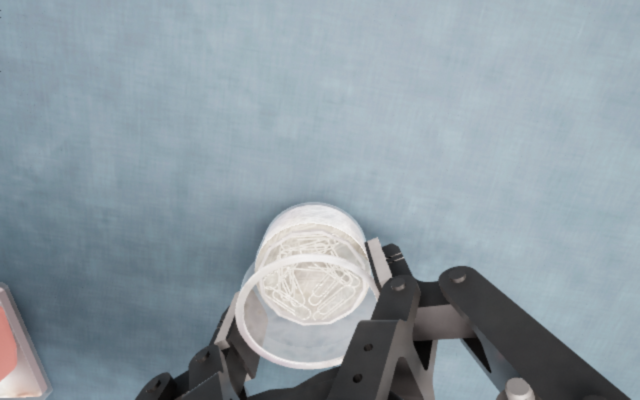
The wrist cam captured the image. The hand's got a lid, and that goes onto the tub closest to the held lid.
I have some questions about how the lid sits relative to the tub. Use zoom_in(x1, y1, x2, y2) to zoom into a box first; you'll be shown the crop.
zoom_in(220, 160, 440, 380)
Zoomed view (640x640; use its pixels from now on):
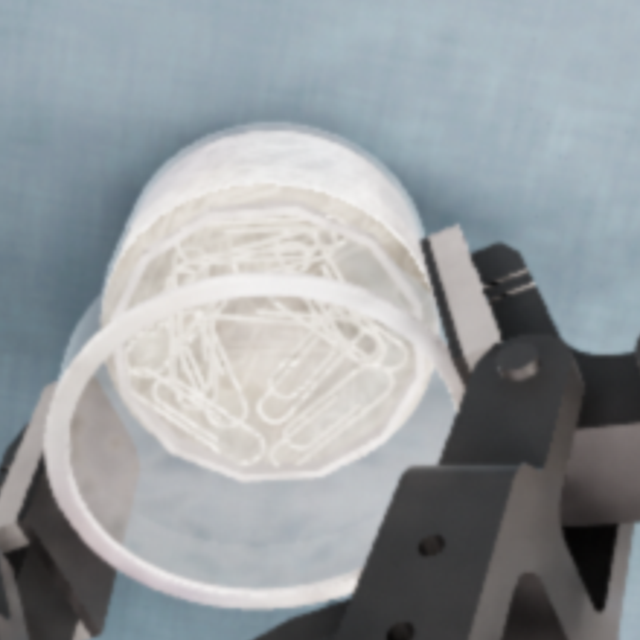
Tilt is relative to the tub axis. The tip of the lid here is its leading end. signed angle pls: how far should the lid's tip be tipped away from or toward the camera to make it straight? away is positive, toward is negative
+6°
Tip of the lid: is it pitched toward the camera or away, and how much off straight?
Toward, 6°
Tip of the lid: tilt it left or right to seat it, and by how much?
Right by 4°
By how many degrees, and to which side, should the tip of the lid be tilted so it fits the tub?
4° to the right
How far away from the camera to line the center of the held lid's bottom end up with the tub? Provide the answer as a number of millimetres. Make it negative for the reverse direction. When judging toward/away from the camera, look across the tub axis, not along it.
3.3
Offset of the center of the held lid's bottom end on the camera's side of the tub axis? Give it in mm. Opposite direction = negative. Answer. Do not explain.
3.3
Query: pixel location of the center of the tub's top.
(267, 352)
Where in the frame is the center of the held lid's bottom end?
(264, 400)
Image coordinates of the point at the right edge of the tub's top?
(427, 365)
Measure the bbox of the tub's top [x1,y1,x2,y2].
[109, 207, 425, 481]
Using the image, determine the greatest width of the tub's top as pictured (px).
320
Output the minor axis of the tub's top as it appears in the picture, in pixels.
273
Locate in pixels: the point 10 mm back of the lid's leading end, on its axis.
(265, 449)
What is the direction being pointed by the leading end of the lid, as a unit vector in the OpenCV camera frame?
[-0.04, -0.42, 0.91]
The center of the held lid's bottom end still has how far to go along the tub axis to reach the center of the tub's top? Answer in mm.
18.4 mm
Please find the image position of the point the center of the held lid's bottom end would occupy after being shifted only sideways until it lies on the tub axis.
(262, 418)
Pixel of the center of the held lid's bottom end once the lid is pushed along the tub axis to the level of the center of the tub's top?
(269, 335)
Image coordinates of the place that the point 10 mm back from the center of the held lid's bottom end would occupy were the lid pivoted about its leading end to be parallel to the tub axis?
(260, 443)
